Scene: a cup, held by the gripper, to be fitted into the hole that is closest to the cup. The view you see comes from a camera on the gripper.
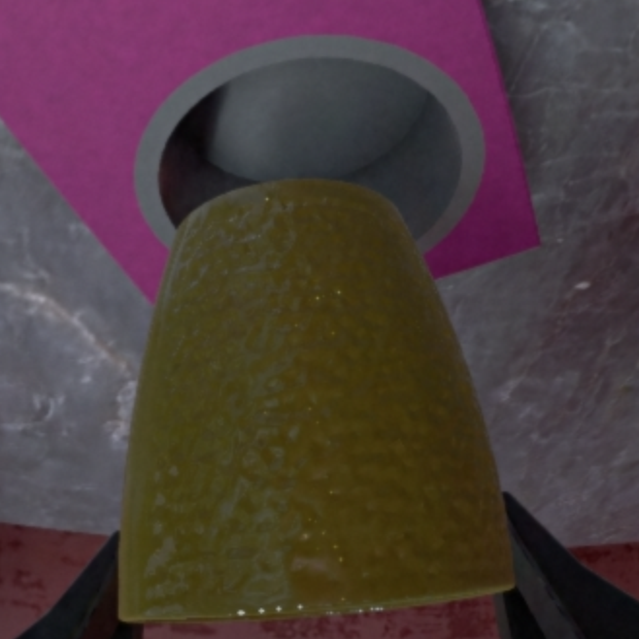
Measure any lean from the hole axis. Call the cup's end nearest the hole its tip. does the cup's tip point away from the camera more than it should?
no
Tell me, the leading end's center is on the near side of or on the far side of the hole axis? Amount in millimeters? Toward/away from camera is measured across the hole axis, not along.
1 mm to the far side
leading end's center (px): [288, 235]
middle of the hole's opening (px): [312, 182]
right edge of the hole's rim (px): [462, 163]
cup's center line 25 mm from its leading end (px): [298, 344]
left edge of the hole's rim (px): [160, 200]
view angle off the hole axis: 45°
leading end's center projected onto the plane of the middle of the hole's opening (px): [283, 187]
